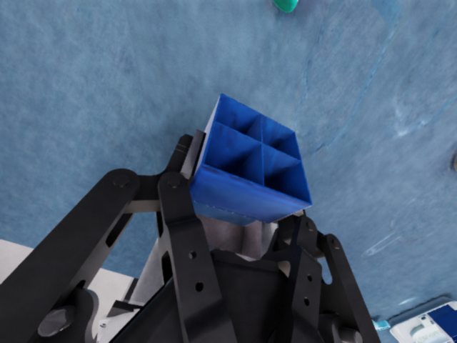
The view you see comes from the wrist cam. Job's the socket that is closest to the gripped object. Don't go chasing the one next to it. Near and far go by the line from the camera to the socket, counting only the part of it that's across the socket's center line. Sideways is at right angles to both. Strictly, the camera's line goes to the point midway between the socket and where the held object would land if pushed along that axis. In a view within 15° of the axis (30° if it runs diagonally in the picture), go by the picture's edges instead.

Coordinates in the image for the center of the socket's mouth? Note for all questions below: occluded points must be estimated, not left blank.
(230, 208)

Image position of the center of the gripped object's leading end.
(222, 186)

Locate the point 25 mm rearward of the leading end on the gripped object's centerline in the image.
(235, 172)

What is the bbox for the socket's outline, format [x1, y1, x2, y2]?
[180, 166, 263, 260]

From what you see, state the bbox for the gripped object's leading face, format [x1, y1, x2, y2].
[179, 150, 252, 228]

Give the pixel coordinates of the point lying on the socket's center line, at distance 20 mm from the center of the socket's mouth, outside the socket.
(241, 199)

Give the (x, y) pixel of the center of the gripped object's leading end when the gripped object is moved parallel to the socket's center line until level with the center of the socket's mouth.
(221, 188)

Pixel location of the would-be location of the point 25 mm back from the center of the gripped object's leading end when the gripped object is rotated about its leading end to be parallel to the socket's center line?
(235, 171)

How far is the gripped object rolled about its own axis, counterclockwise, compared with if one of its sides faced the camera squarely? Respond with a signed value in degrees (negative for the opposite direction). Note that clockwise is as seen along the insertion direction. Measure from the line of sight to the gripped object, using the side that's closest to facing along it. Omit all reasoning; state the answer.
28

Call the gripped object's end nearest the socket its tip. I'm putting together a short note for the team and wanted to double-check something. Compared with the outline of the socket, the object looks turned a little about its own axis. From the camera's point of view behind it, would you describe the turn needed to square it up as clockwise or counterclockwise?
Clockwise

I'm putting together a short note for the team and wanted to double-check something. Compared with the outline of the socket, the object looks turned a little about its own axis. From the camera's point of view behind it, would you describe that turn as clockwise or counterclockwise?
Counterclockwise

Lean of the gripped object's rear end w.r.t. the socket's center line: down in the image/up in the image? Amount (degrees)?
1° down

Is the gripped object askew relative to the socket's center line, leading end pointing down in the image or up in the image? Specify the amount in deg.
1° up

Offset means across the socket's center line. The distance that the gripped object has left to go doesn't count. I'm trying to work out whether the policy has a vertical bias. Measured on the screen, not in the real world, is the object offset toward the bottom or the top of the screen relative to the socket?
Top

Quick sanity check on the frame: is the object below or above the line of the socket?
Above
